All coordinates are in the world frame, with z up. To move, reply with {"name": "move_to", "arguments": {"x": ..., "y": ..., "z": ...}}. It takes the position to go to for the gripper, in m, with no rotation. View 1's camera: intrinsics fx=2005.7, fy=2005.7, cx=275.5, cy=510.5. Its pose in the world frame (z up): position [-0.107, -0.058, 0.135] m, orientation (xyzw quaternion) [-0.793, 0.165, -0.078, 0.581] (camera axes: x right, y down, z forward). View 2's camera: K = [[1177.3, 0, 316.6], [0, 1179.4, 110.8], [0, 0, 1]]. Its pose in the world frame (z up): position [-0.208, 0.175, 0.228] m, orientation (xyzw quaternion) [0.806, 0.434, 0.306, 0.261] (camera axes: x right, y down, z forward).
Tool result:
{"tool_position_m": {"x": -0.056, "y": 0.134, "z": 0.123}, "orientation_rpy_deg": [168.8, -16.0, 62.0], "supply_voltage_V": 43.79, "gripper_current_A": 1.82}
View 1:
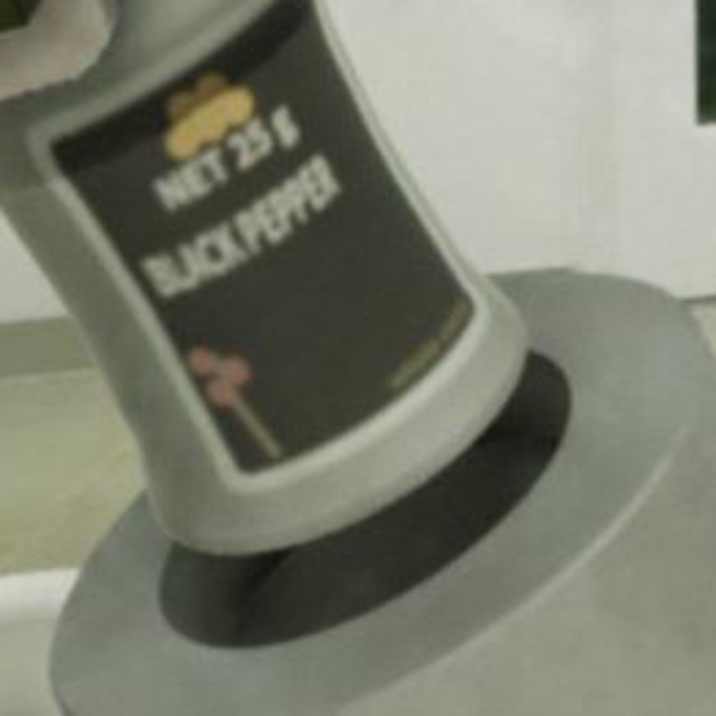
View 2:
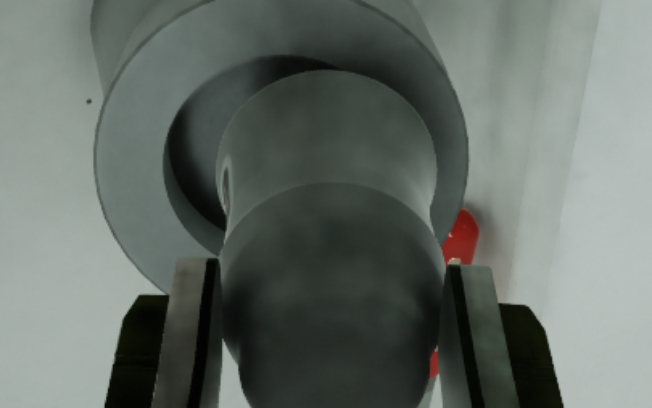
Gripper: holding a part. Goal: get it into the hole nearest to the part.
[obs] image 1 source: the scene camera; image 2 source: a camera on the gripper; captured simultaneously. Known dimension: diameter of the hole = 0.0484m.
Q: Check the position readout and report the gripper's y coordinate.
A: 0.134
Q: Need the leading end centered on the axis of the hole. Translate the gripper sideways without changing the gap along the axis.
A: {"name": "move_to", "arguments": {"x": -0.059, "y": 0.126, "z": 0.121}}
